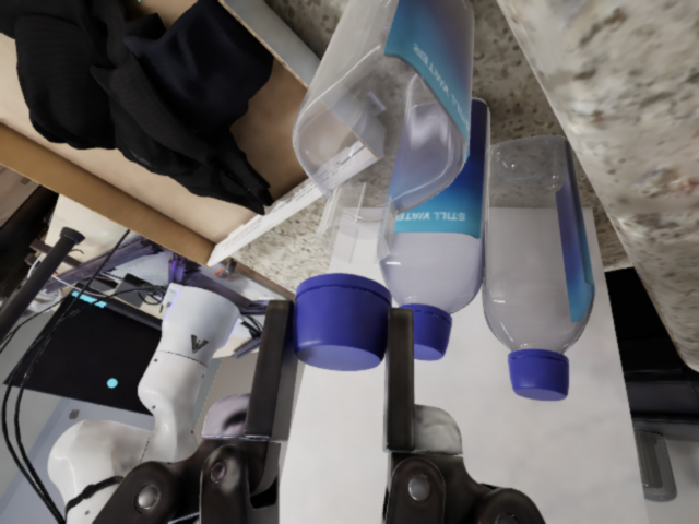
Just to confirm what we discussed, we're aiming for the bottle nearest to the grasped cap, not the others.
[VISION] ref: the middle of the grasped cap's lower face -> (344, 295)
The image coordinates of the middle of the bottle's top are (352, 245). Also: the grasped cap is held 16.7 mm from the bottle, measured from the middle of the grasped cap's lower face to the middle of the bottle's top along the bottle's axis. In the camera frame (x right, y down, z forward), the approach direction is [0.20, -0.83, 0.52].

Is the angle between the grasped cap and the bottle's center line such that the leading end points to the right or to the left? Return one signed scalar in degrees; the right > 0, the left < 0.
-7.7
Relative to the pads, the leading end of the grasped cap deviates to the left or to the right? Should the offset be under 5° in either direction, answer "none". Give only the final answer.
none
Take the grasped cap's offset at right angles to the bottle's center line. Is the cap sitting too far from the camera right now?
Yes
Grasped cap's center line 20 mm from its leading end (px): (338, 354)
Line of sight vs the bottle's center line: 56.2°
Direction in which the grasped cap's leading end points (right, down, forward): [0.07, -0.84, 0.53]
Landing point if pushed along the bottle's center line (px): (353, 253)
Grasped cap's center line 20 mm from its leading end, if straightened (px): (329, 353)
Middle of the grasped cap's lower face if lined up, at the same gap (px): (342, 287)
